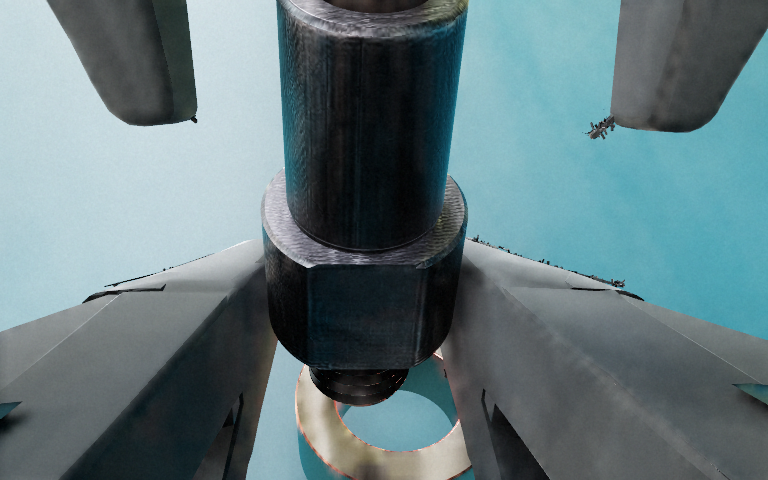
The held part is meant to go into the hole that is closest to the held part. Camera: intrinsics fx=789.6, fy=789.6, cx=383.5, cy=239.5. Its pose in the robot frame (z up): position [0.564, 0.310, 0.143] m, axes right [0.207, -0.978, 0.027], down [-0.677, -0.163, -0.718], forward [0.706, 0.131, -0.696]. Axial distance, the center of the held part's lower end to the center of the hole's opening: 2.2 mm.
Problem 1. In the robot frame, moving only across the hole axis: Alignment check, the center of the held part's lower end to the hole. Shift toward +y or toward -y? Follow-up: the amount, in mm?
5 mm -y
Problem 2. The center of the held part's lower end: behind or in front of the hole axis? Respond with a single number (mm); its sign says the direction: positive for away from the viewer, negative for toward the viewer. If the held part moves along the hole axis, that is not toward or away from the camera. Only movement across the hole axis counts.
2
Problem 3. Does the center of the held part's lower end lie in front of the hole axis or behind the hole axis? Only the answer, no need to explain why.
Behind
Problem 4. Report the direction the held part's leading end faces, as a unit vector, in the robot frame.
[-0.02, 0.01, -1.00]
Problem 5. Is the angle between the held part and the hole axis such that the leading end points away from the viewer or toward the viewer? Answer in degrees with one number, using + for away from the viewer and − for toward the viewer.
-1
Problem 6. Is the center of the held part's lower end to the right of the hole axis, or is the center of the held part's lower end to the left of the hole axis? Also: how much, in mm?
5 mm left
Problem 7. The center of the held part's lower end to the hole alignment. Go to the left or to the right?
Right
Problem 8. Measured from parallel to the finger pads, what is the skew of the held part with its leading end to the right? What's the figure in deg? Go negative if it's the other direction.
0
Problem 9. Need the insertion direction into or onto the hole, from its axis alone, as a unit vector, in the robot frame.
[0.00, 0.00, -1.00]
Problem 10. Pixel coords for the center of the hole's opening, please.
[399, 394]
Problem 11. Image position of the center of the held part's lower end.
[356, 371]
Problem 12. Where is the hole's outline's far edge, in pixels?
[399, 343]
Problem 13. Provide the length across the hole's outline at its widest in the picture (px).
127
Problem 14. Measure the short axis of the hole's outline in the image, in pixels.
107
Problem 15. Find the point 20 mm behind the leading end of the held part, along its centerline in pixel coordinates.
[361, 250]
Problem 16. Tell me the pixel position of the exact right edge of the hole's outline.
[463, 396]
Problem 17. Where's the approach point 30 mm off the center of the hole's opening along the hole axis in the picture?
[412, 207]
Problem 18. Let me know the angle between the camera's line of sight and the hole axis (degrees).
35
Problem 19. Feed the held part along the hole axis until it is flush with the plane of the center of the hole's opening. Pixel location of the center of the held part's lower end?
[356, 382]
